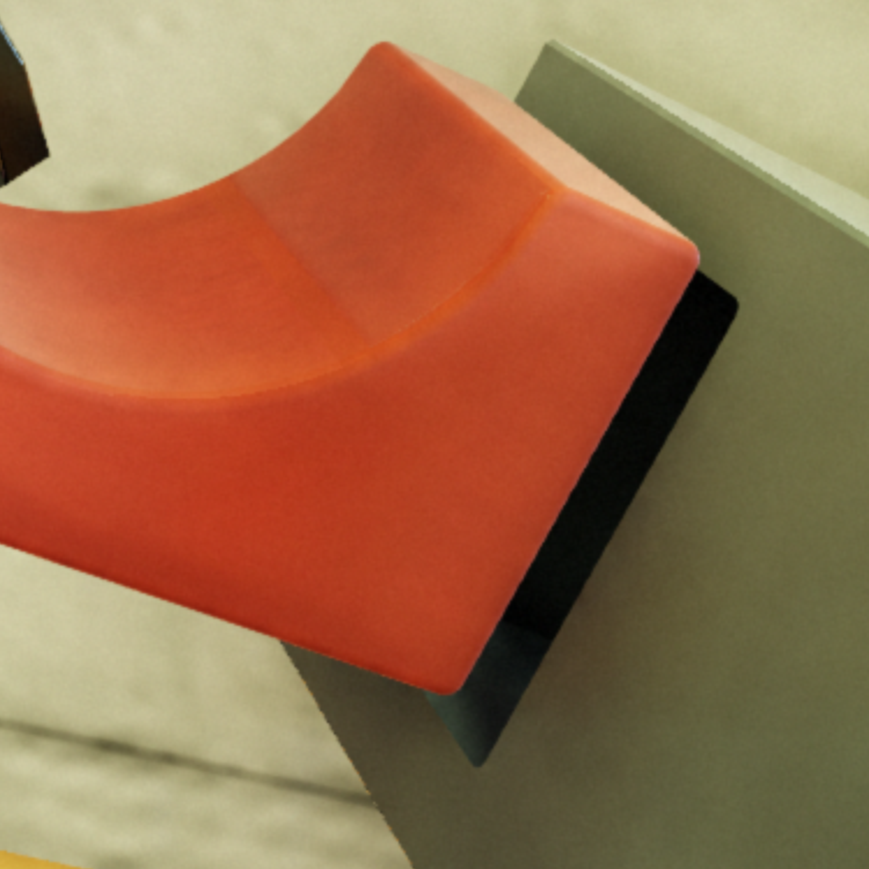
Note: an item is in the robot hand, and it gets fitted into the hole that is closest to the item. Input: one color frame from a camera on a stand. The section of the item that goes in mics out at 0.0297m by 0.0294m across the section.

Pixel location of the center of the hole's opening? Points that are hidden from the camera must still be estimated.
[510, 436]
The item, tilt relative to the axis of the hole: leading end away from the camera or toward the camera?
Away
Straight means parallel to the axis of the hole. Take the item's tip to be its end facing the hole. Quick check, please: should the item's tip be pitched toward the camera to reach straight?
Yes
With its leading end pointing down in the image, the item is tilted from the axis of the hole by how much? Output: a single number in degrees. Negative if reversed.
-1
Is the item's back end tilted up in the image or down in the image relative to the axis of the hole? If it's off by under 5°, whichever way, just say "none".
none
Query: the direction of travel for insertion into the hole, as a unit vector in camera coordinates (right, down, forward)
[0.85, 0.40, 0.34]
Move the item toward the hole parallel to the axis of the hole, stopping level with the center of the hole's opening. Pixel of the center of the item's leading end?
[531, 397]
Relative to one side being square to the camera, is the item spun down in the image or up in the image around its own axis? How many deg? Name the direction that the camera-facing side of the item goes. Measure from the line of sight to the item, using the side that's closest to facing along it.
Down, 13°
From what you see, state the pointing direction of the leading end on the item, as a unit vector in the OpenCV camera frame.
[0.85, 0.37, 0.37]
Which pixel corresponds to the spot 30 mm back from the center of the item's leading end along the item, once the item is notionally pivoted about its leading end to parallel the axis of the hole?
[46, 181]
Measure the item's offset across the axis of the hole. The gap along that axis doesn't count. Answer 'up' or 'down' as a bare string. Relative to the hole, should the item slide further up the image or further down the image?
down
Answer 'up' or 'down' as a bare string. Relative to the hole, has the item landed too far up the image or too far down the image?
up
